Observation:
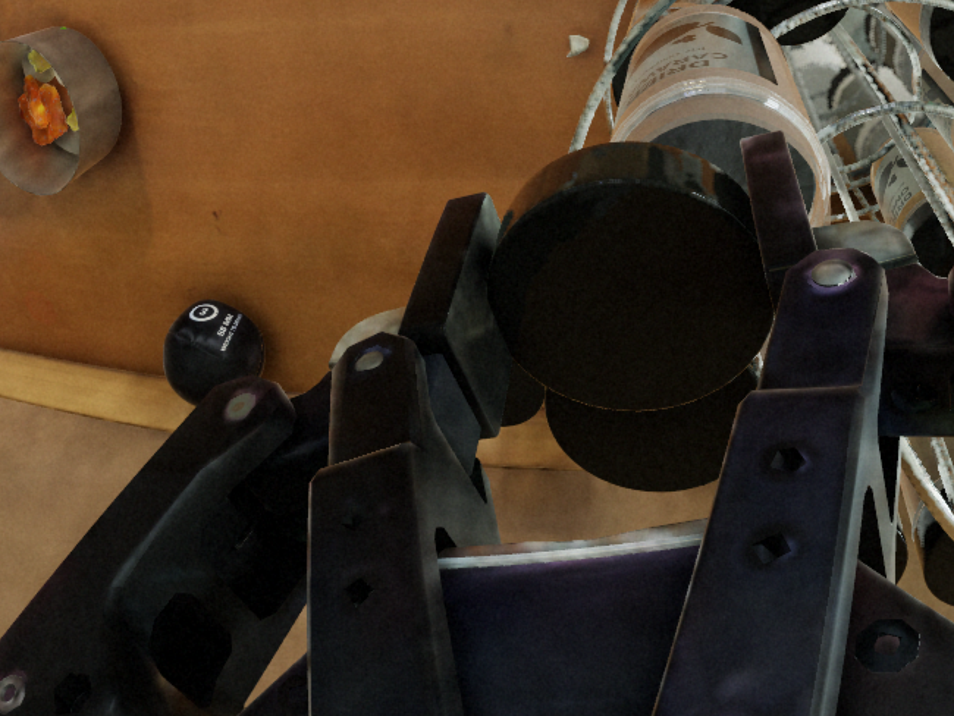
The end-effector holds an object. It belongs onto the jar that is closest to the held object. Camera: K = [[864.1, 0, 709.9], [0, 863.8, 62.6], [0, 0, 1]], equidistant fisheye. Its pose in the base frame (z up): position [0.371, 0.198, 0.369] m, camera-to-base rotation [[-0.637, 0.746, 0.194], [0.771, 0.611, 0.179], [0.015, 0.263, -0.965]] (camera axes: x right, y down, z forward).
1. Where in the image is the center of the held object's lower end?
[632, 262]
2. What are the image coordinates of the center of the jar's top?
[717, 221]
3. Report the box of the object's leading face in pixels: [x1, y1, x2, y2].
[498, 140, 768, 364]
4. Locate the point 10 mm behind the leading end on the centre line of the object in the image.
[631, 298]
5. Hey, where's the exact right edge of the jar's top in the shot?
[831, 225]
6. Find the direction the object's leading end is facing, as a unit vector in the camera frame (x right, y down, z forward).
[-0.06, -0.36, 0.93]
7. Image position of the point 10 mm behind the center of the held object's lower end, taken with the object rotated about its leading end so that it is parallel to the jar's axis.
[628, 293]
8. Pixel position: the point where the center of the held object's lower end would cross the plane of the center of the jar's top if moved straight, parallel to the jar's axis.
[637, 228]
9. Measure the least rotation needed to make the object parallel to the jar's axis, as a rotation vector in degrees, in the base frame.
[5, -3, 0]
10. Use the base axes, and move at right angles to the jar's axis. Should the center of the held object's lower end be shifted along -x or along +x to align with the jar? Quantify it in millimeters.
-x, 9.9 mm
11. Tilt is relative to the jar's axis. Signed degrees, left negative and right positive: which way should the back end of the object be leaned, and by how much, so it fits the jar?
-3°
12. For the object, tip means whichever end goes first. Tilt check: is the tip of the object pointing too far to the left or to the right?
left
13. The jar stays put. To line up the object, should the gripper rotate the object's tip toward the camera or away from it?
Rotate the tip 5° away from the camera.
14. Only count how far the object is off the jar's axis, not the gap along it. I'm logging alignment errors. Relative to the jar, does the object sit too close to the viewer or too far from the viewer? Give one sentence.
It sits too far from the viewer.
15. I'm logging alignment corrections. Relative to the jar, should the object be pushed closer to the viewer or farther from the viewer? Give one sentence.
It should be pushed closer to the viewer.
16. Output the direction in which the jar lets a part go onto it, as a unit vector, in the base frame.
[0.00, 0.00, -1.00]
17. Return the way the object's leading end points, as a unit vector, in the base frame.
[-0.05, -0.10, -0.99]
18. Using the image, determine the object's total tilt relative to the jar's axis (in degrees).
6°
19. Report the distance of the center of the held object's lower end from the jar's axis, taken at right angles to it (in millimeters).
14.0 mm
